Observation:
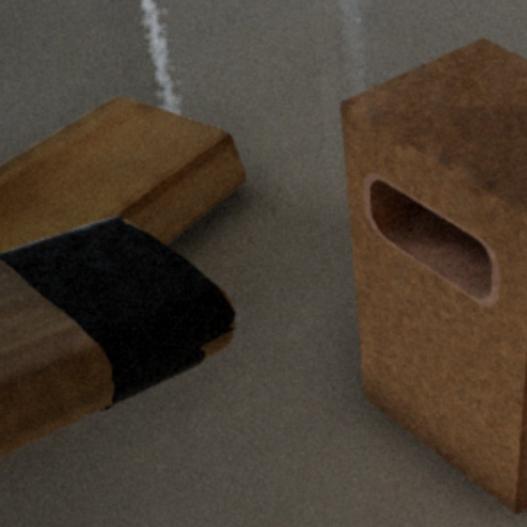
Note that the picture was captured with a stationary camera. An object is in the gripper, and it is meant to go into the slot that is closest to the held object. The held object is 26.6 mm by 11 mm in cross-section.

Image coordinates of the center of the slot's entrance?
(428, 239)
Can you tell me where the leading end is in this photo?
(177, 278)
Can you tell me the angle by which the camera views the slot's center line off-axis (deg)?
57 degrees
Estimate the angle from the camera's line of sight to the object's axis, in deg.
60 degrees
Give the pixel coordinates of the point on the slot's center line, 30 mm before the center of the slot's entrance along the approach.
(274, 332)
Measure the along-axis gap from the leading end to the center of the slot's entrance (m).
0.0355 m
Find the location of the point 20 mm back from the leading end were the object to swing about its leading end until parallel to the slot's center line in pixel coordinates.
(39, 351)
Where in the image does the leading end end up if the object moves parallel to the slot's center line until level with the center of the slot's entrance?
(370, 177)
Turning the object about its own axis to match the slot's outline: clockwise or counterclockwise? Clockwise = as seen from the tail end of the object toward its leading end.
Counterclockwise
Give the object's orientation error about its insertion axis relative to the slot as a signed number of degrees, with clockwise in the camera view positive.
3°
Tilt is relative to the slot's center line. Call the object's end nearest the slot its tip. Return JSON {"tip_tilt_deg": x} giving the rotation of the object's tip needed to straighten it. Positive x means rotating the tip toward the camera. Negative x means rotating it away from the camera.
{"tip_tilt_deg": 10}
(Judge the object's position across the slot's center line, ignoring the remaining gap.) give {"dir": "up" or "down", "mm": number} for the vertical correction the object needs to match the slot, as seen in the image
{"dir": "down", "mm": 13.0}
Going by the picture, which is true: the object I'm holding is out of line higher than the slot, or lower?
higher
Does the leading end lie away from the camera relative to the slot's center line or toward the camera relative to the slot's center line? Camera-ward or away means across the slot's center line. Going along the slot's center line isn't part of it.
Away
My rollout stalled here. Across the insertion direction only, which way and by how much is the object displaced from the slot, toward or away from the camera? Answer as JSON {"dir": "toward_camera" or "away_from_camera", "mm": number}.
{"dir": "away_from_camera", "mm": 5.9}
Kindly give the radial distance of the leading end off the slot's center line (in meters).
0.0143 m
